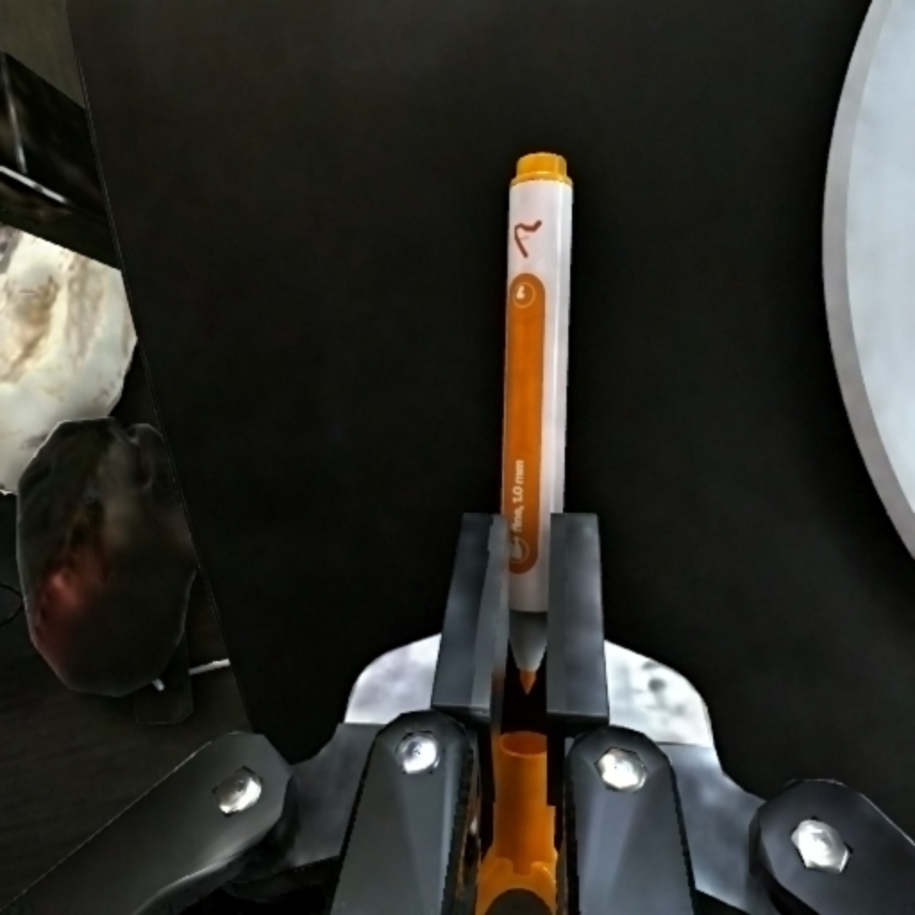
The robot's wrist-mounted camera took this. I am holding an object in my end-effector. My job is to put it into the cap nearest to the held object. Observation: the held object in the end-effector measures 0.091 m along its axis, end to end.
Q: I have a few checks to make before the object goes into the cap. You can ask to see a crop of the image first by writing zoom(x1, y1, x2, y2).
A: zoom(370, 510, 680, 820)
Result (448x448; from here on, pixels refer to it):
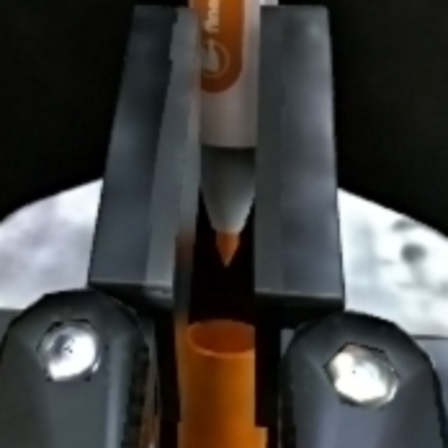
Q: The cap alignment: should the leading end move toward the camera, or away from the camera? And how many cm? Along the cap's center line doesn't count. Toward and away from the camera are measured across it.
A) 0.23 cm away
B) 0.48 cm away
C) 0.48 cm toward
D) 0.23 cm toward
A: D
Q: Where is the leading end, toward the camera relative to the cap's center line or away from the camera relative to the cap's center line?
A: Away
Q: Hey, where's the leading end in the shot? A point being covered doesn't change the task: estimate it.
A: (226, 269)
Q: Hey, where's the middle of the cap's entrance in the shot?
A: (224, 337)
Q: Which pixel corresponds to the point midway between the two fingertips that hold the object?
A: (231, 71)
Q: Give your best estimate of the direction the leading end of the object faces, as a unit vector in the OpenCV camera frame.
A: [-0.02, 1.00, 0.04]
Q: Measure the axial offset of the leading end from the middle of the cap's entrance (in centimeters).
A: 0.73 cm
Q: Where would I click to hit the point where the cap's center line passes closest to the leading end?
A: (225, 275)
